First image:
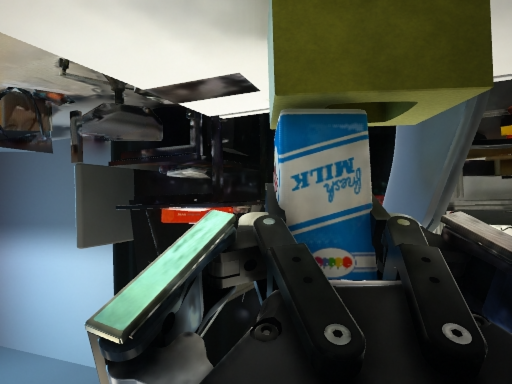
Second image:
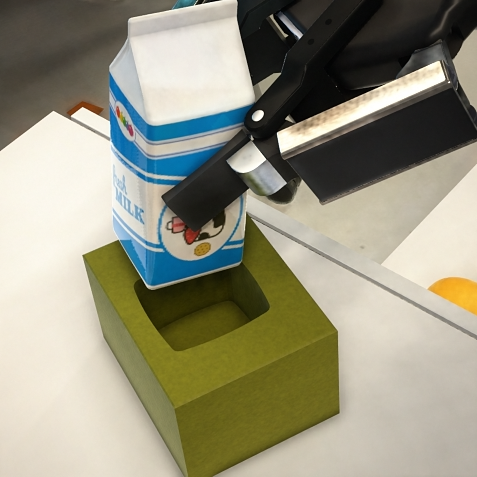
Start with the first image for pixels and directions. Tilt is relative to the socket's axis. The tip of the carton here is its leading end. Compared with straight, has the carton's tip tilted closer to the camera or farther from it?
Farther from the camera.

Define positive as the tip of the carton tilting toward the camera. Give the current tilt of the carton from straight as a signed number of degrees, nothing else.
-9

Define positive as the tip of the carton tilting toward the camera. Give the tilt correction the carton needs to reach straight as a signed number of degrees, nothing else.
9

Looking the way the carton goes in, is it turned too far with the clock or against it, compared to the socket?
With it

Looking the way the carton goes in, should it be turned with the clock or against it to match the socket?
Against it

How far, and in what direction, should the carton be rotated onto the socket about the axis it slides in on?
2 degrees counterclockwise

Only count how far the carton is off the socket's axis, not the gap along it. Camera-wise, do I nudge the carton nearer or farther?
farther

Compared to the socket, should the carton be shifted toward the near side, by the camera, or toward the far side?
Toward the far side, 6.6 mm.

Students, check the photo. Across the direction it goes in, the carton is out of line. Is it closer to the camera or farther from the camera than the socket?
Closer

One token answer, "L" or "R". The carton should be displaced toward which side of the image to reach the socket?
R

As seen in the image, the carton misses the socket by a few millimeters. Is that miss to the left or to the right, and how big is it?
To the left, 21.9 mm

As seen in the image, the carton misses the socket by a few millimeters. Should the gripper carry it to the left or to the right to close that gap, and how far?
To the right, 21.9 mm
